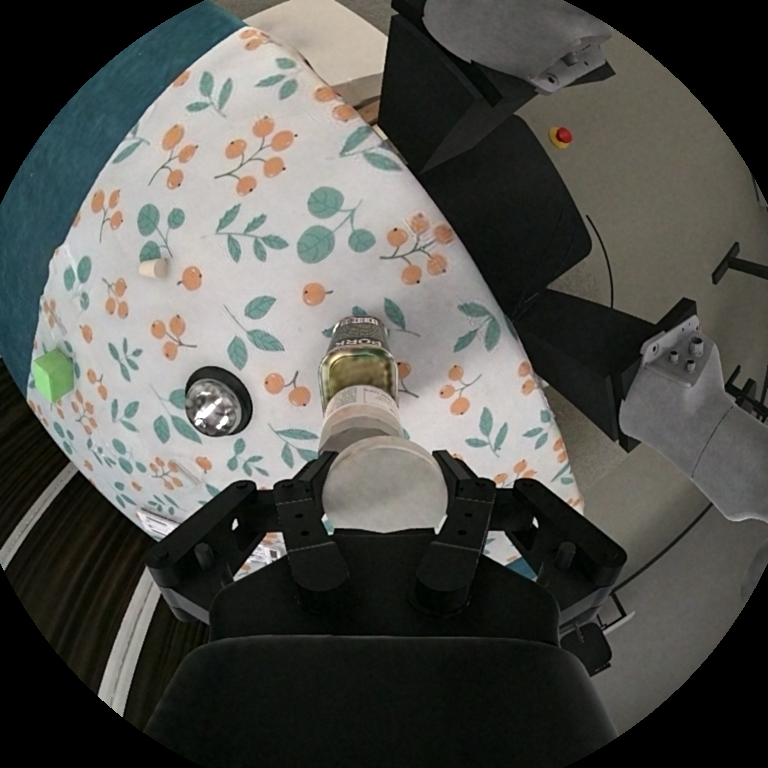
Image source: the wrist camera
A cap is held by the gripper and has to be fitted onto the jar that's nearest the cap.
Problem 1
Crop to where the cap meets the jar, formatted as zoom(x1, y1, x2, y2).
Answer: zoom(250, 380, 460, 590)
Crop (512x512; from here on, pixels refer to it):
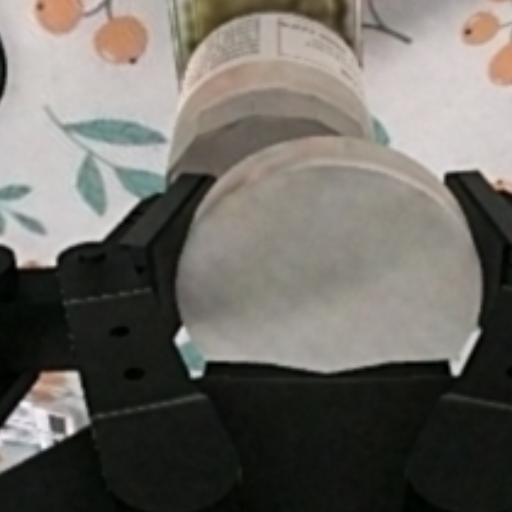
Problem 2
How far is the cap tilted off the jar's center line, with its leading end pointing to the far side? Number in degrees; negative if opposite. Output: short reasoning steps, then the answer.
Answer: If it were straight, the cap would be seen about 46° from end-on
It's seen about 31° from end-on
Its tail end leans 46 - 31 = 15° to the near side, so its leading end points to the far side
So: 15
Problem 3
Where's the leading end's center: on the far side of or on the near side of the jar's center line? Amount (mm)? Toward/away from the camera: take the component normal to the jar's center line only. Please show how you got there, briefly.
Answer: Leading end at (329, 268), jar at (274, 207)
Gap along the axis ≈ 21.7 mm
Pushed straight on, it lands at (322, 197)
Its miss has a component of 7.7 px to the near side
Scale that way ≈ 3.49 px/mm
Offset = 7.7 / 3.49 = 2.2 mm
So: near side, 2.2 mm
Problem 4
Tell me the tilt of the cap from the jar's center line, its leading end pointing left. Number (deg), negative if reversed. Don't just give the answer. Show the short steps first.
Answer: Leading end at (329, 268)
10 mm back along its center line: (329, 296)
If it were straight, that would be at (333, 307)
The difference has a component of 4.0 px left
At about 5.58 px/mm, that's 4.0 / 5.58 = 0.7 mm
Its tail end leans asin(0.7 / 10) = 4° that way, so its leading end points right
So: -4
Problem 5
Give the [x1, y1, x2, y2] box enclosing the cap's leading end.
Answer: [188, 135, 472, 377]
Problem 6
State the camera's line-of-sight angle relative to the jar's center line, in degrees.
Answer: 41 degrees
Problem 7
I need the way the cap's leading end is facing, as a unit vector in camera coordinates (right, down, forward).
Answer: [0.01, -0.17, 0.99]
